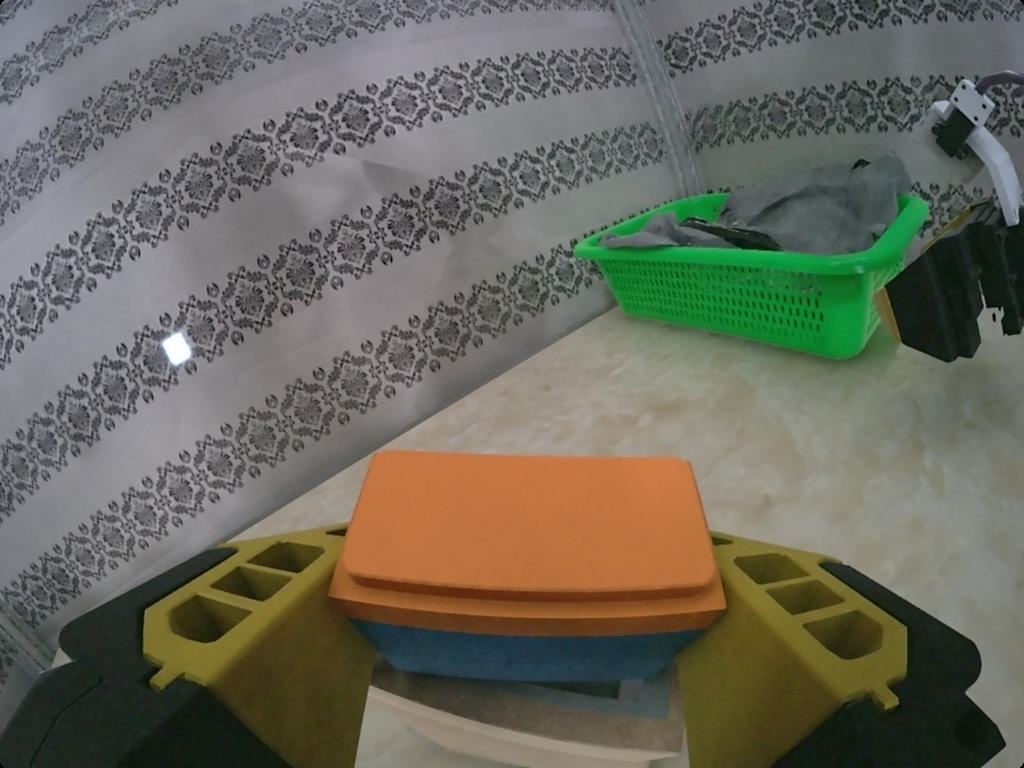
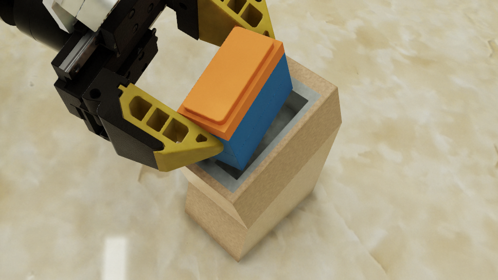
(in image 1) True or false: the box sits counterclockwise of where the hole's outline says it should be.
True.

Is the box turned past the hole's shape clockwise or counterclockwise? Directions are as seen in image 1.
counterclockwise

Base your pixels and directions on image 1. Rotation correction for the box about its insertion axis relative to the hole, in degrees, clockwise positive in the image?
+12

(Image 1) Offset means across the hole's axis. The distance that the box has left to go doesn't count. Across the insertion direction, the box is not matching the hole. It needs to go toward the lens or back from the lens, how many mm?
Back from the lens, 3 mm.

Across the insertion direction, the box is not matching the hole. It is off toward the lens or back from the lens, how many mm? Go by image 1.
Toward the lens, 3 mm.

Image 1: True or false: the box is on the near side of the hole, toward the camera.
True
